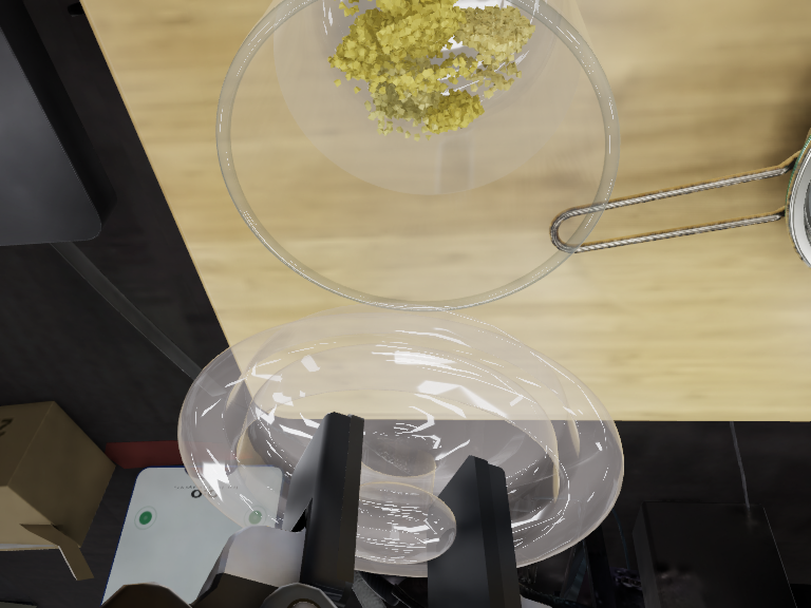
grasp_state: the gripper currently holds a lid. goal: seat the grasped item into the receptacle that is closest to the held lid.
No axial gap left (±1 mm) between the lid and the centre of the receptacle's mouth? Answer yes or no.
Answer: no
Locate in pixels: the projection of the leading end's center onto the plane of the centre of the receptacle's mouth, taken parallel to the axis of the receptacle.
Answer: (413, 299)
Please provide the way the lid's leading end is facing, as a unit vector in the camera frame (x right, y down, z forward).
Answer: [0.09, -0.71, 0.70]
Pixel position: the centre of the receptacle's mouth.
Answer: (414, 175)
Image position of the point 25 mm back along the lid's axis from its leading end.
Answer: (391, 520)
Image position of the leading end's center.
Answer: (403, 413)
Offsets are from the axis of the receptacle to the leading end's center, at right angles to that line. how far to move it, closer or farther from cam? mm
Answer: closer, 37.9 mm
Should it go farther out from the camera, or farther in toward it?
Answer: Farther in toward the camera, 37.9 mm.
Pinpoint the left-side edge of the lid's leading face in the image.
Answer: (244, 395)
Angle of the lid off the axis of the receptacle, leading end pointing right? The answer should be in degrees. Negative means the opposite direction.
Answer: 1
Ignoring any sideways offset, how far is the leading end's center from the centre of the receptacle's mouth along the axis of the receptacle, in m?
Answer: 0.0357 m
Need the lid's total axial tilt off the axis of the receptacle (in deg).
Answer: 1 deg
